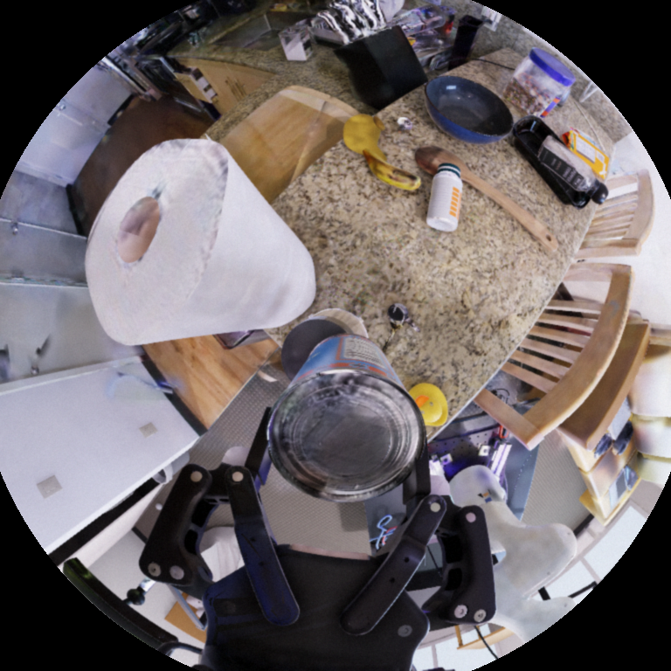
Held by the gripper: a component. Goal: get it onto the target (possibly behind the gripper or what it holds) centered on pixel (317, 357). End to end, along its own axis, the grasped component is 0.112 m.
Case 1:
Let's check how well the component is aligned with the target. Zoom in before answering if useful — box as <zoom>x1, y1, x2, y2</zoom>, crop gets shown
<zoom>260, 240, 470, 450</zoom>
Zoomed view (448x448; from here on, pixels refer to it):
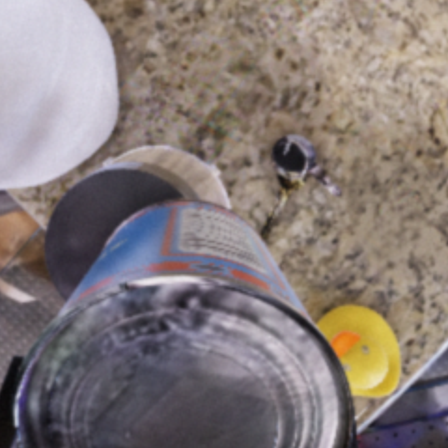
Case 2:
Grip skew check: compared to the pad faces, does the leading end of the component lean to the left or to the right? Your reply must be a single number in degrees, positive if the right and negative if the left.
-1
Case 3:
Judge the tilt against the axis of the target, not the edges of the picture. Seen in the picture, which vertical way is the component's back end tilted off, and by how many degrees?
Down, 4°
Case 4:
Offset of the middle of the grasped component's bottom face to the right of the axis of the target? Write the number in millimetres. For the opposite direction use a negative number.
28.8
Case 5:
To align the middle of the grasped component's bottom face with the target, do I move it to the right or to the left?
left
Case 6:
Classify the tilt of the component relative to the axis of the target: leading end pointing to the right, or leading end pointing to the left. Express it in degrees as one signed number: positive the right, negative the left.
-3
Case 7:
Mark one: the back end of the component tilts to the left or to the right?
right
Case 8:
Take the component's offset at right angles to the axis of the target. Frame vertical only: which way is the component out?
Toward the bottom
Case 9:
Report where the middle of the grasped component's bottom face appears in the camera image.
(186, 289)
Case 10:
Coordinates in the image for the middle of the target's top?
(122, 251)
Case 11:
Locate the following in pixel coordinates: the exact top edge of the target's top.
(121, 167)
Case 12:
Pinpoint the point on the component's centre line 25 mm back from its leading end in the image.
(185, 309)
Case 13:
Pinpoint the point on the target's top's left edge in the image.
(42, 249)
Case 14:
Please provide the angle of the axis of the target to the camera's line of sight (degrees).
14
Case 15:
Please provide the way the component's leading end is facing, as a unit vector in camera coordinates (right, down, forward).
[0.05, -0.14, 0.99]
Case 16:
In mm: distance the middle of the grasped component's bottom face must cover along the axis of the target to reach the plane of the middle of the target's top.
Hard to tell from nearly end-on: probably 8 to 32 mm. A side view would settle it.
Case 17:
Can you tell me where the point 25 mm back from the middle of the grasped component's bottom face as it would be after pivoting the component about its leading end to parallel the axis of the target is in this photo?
(181, 305)
